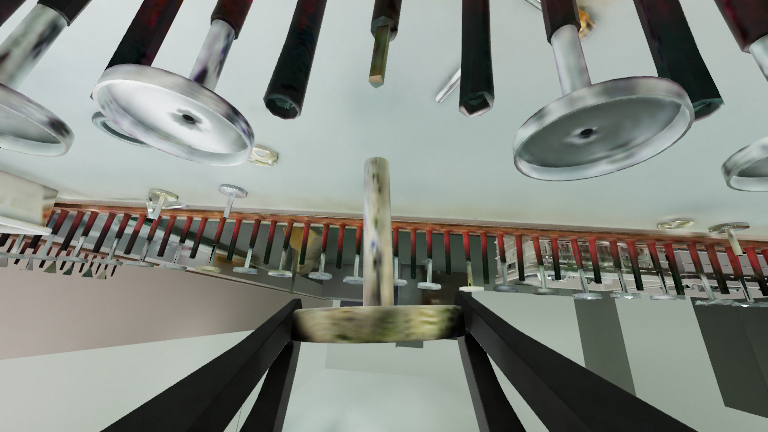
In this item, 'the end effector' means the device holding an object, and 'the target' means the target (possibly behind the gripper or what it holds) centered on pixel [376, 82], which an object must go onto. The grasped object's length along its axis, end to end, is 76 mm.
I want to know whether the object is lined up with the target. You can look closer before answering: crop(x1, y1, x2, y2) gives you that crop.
crop(280, 40, 500, 260)
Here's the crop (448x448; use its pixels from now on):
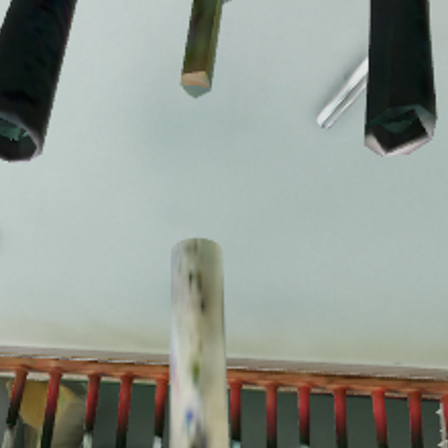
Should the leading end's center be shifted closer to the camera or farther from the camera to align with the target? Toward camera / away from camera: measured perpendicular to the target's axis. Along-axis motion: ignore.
closer
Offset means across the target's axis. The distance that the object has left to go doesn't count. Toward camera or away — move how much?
5.3 mm toward the camera.
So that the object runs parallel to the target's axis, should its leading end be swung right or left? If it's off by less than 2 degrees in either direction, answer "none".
right
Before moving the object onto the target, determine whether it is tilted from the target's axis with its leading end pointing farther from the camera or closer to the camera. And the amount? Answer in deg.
1 degree farther
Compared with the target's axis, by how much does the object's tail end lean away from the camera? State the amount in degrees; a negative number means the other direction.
-1
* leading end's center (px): (196, 252)
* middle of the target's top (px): (196, 85)
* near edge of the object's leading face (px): (198, 237)
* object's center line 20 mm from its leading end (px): (197, 328)
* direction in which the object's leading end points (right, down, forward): [-0.02, -0.94, 0.35]
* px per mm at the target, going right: 3.9
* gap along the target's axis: 46.1 mm
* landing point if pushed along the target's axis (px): (210, 103)
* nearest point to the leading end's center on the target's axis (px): (180, 238)
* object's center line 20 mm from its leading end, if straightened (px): (189, 328)
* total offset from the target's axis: 6.8 mm
